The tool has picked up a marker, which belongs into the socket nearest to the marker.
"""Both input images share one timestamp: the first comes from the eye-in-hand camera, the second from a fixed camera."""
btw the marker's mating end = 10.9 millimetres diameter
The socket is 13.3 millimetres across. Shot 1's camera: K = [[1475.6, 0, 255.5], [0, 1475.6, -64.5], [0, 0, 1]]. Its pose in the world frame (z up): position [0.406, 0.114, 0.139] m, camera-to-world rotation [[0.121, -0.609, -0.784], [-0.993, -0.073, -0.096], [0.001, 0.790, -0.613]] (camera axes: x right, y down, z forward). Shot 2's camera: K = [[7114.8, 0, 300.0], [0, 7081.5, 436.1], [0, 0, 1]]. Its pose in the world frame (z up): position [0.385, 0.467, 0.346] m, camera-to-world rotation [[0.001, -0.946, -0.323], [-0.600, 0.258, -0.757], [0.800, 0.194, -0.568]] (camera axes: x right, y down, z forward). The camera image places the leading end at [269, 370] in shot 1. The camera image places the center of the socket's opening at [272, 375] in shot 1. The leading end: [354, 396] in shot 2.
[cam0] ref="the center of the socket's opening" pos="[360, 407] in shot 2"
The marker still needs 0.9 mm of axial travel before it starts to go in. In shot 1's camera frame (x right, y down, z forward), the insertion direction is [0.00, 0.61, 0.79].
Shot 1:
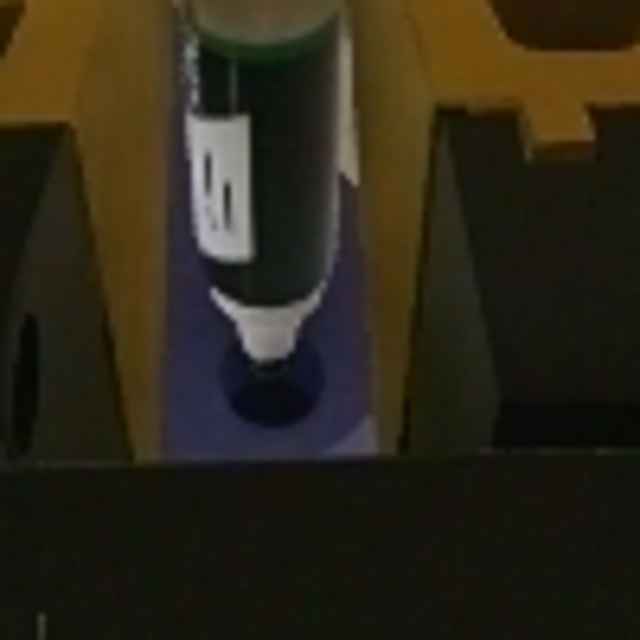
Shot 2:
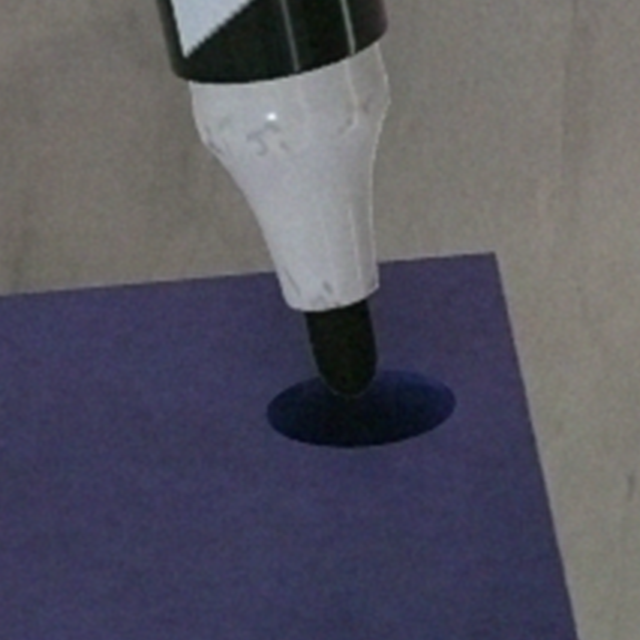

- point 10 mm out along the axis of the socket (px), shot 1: [273, 343]
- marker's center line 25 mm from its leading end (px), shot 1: [267, 256]
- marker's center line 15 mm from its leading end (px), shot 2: [311, 196]
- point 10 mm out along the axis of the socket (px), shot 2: [350, 276]
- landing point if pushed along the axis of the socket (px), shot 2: [355, 409]
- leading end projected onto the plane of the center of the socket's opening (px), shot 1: [269, 373]
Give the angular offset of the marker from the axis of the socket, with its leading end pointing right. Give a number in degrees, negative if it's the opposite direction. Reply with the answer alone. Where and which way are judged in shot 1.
1
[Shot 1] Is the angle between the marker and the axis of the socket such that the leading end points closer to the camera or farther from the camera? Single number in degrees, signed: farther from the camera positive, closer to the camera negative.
-8
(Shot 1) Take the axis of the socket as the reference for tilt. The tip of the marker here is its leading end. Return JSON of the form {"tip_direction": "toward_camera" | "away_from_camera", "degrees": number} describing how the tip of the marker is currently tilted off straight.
{"tip_direction": "toward_camera", "degrees": 8}
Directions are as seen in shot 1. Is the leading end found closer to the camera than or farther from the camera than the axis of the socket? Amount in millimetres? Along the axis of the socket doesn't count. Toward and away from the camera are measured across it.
0.2 mm farther
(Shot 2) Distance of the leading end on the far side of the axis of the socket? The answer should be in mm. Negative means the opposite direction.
-0.1
